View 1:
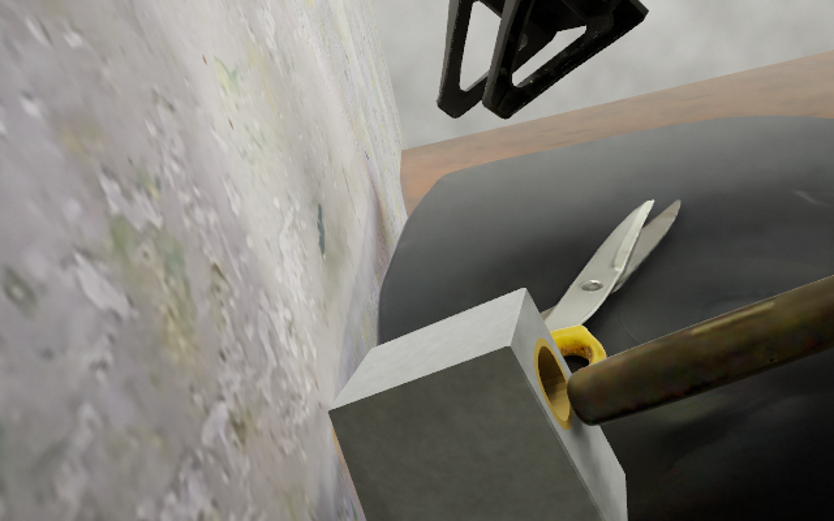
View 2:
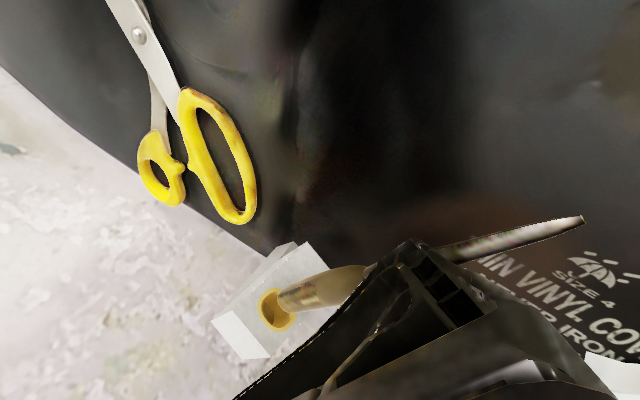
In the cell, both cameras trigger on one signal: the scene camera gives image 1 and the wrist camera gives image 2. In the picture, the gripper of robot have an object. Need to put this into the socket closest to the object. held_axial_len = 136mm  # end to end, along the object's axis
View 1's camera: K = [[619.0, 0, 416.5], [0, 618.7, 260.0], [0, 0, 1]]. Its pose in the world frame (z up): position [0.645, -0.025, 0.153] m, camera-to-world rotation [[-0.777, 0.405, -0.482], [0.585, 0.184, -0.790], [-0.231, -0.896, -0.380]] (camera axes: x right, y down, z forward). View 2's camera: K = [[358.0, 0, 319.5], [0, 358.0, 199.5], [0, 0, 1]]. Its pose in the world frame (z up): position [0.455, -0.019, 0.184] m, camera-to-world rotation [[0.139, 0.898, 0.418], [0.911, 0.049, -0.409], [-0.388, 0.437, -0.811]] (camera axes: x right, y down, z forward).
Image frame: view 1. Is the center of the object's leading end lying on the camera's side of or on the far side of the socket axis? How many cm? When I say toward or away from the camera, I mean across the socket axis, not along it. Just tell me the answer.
0.30 cm to the far side
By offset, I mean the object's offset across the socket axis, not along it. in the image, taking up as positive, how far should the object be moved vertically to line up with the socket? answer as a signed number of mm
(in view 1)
+5.1 mm
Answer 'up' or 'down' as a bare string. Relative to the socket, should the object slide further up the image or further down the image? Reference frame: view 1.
up
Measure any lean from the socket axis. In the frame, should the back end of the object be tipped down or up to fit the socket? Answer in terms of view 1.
down
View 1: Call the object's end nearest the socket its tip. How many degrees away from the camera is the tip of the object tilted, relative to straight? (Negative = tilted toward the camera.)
3°
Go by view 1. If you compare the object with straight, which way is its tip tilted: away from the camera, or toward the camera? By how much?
Away from the camera, 3 degrees
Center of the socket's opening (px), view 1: (554, 382)
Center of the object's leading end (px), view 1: (574, 401)
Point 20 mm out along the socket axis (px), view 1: (648, 351)
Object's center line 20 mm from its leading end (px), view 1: (667, 369)
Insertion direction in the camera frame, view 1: [-0.83, 0.38, 0.40]
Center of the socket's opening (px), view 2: (277, 309)
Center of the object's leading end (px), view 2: (286, 300)
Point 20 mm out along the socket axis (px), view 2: (294, 303)
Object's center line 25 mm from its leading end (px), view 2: (308, 294)
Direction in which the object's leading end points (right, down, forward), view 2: [-0.45, 0.33, 0.83]
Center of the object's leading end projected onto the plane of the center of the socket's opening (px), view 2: (285, 301)
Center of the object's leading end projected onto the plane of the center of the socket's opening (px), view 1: (566, 404)
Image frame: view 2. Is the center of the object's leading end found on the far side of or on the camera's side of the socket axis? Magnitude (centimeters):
0.53 cm to the far side
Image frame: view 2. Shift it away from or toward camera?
Toward
